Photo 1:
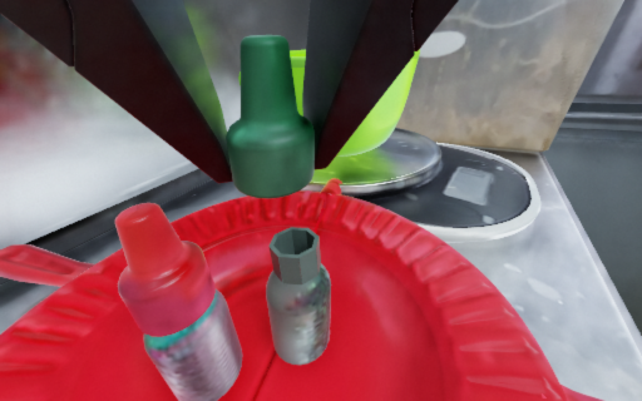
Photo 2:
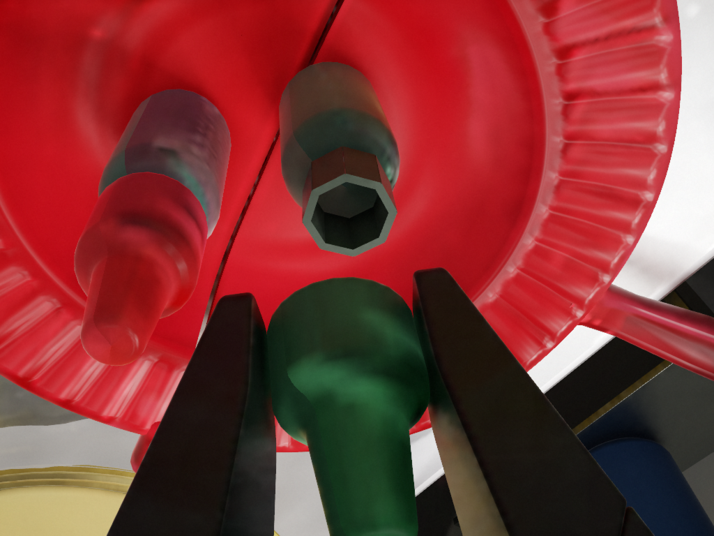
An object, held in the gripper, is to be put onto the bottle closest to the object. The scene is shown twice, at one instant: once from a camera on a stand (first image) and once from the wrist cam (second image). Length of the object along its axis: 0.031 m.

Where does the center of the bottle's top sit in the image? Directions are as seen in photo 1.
(294, 241)

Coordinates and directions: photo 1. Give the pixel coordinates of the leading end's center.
(274, 178)

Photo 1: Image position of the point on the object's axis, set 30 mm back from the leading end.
(256, 40)

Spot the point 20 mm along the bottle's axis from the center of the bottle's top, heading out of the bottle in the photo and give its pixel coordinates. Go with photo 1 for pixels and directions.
(286, 184)

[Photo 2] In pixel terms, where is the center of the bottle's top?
(349, 216)

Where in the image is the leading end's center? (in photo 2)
(340, 327)

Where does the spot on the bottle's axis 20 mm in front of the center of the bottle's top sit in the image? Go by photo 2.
(357, 287)

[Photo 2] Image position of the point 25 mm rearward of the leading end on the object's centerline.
(357, 495)

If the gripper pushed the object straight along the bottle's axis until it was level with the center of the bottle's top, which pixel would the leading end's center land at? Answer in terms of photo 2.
(333, 236)

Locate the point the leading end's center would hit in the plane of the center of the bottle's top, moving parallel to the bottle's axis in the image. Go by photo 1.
(286, 250)

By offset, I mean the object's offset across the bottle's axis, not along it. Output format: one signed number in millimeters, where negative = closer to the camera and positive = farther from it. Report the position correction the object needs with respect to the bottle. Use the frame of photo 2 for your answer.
-4

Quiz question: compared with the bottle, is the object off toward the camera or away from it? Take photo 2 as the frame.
Away from it

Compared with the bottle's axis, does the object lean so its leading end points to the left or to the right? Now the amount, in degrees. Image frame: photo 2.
Left, 1°

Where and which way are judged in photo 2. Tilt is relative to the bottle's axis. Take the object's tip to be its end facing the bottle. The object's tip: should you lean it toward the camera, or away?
away

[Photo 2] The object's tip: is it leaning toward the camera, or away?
toward

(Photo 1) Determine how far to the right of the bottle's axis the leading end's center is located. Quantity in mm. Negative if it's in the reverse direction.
-3

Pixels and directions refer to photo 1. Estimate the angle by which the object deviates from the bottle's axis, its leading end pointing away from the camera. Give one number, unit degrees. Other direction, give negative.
6

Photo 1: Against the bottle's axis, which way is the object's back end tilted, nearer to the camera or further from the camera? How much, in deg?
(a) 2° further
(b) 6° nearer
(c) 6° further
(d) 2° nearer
b
